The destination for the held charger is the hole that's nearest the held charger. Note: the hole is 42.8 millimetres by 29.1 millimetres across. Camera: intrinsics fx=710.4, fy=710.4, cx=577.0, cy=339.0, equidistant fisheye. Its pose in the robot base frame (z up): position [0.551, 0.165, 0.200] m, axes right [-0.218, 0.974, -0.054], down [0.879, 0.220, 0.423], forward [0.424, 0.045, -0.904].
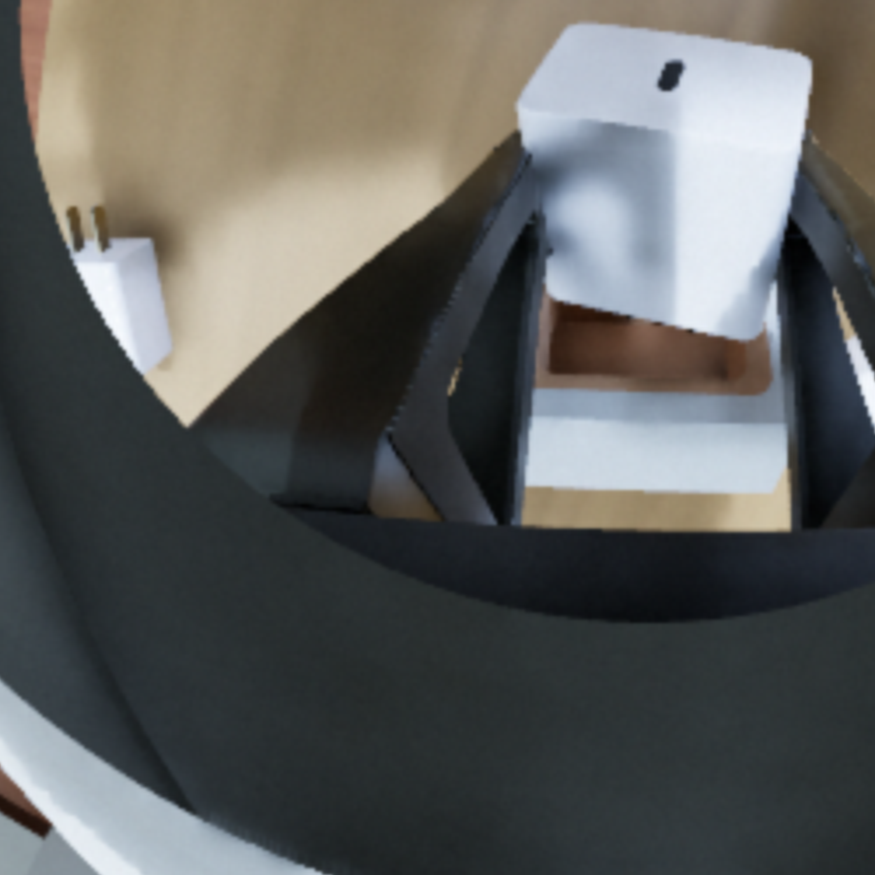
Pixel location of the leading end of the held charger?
(663, 319)
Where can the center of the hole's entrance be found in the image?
(643, 318)
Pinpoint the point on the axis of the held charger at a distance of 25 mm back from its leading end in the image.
(667, 234)
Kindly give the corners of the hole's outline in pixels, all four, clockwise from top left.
(547, 263), (737, 270), (748, 380), (535, 373)
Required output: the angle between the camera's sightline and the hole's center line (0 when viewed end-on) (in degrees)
37
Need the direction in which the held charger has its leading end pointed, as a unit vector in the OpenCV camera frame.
[0.07, 0.58, 0.81]
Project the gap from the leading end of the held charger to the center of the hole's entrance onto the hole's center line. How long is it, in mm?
3.3 mm
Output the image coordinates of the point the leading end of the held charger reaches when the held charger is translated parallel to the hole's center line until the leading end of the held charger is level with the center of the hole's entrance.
(662, 328)
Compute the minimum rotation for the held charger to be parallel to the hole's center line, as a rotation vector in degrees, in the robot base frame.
[-2, 0, -3]
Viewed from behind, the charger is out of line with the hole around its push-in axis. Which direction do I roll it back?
Counterclockwise
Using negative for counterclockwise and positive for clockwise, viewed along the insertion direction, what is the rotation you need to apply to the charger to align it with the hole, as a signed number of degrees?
-15°
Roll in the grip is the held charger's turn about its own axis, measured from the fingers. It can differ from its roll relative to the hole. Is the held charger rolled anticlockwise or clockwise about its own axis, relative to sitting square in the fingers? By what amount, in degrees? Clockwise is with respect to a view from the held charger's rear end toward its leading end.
15° clockwise
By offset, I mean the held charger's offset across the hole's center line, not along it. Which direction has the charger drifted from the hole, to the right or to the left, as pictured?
It has drifted to the right.
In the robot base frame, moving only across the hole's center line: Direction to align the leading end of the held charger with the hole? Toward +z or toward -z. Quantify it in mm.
2.1 mm -z
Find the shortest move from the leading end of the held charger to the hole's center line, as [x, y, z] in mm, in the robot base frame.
[-0.3, -4.2, -2.1]
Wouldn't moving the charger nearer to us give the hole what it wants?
No
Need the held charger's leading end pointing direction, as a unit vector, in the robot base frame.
[0.84, 0.23, -0.49]
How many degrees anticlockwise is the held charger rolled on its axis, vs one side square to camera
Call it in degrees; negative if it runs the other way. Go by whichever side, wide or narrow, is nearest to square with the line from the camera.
-12
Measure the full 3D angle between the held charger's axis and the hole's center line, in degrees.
3
